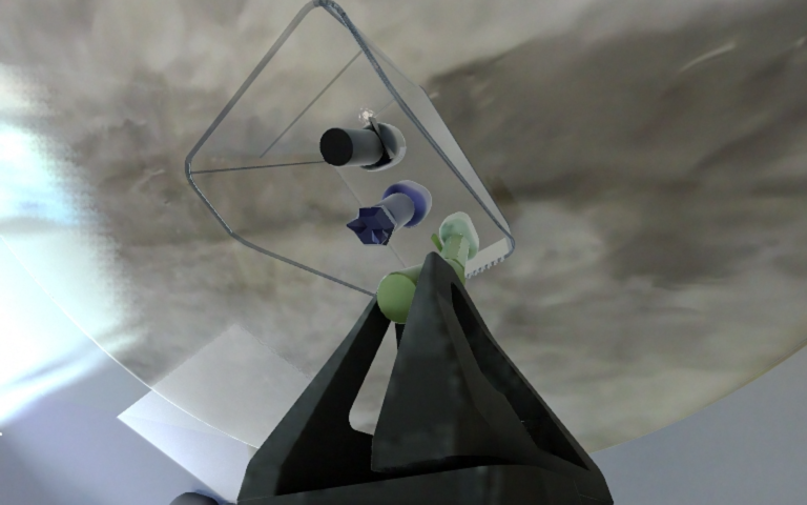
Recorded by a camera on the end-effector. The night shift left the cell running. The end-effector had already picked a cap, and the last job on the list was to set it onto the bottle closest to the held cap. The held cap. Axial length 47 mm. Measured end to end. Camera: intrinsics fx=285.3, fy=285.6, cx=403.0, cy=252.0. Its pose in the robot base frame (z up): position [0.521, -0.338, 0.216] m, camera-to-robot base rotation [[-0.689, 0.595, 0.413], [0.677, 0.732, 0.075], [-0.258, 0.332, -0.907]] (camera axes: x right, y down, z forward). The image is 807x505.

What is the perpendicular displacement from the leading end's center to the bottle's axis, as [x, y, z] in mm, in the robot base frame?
[-1.6, 0.1, 0.0]
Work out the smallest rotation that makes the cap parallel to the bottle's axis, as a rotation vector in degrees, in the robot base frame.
[-20, -1, 0]
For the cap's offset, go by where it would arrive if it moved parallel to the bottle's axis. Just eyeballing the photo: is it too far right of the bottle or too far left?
It's too far left.
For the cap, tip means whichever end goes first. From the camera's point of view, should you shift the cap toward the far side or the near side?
The near side
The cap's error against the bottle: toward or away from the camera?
Away
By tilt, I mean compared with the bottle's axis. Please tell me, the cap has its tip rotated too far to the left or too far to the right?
Too far to the right.
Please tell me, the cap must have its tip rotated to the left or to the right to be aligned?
To the left.
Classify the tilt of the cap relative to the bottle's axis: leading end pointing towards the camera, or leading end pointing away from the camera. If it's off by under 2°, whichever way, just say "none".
away
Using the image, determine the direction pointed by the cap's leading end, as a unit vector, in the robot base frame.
[-0.01, 0.35, -0.94]
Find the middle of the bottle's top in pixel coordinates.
(449, 271)
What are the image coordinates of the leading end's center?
(445, 279)
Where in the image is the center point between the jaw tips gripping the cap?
(418, 272)
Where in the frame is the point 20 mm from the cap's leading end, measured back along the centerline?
(428, 285)
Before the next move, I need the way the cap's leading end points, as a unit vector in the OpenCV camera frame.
[0.48, -0.06, 0.87]
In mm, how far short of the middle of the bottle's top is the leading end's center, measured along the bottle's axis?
7.0 mm
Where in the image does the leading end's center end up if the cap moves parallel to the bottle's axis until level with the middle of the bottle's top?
(447, 273)
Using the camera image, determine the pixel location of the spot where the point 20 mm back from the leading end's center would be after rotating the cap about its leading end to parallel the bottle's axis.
(439, 298)
